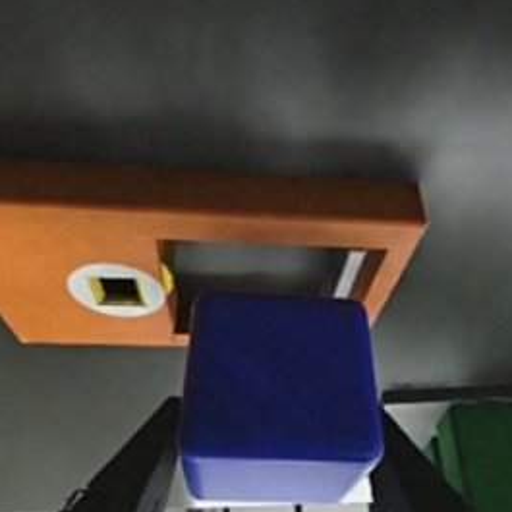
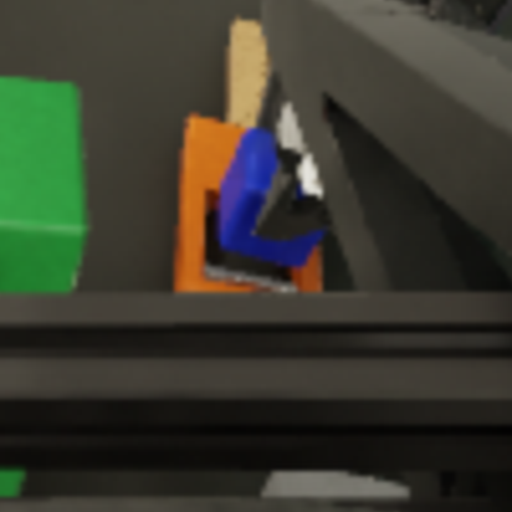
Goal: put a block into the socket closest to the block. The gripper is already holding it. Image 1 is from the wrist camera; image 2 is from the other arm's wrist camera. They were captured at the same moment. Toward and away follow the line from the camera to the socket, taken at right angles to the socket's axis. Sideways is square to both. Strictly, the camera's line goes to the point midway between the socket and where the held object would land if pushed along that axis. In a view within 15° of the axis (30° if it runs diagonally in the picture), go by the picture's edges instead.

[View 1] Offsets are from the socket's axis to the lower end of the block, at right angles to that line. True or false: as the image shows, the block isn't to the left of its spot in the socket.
True
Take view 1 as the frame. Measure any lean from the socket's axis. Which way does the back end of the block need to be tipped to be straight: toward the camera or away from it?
The back end needs to be tipped away from the camera.
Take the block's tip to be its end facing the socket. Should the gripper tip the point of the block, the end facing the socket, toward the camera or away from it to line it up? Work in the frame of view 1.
Toward the camera
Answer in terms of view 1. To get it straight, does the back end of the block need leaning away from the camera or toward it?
Away from the camera
